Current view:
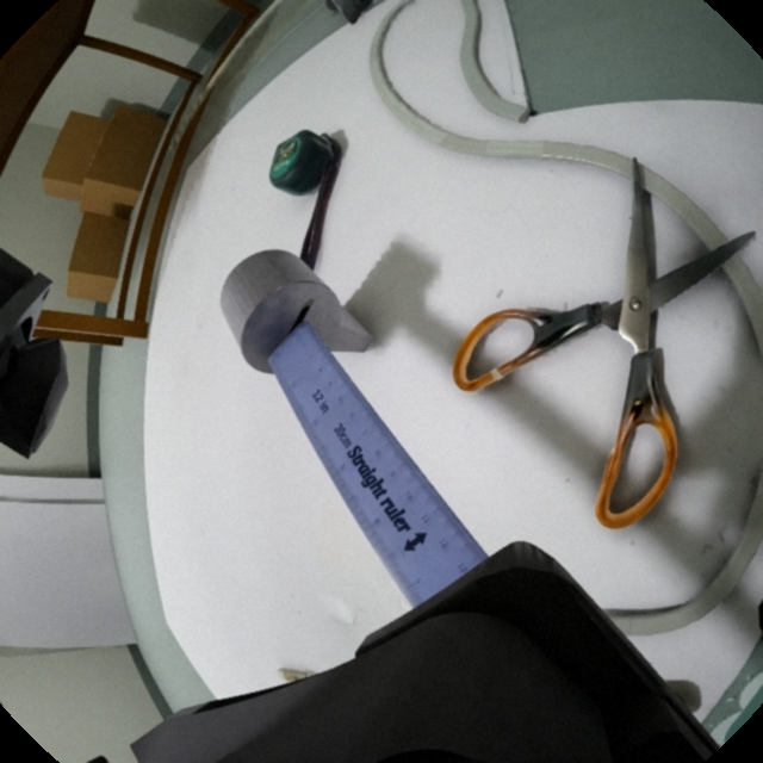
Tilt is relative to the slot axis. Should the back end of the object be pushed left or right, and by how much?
Right, 2.0°
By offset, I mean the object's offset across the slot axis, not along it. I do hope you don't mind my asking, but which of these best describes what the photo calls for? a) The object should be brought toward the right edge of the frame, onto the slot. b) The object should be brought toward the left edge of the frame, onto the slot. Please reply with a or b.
a
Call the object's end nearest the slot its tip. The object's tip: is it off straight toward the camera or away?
Away, by 5.4°.
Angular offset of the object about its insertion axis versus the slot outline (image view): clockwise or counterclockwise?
clockwise
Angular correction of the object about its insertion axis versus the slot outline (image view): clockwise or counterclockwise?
counterclockwise
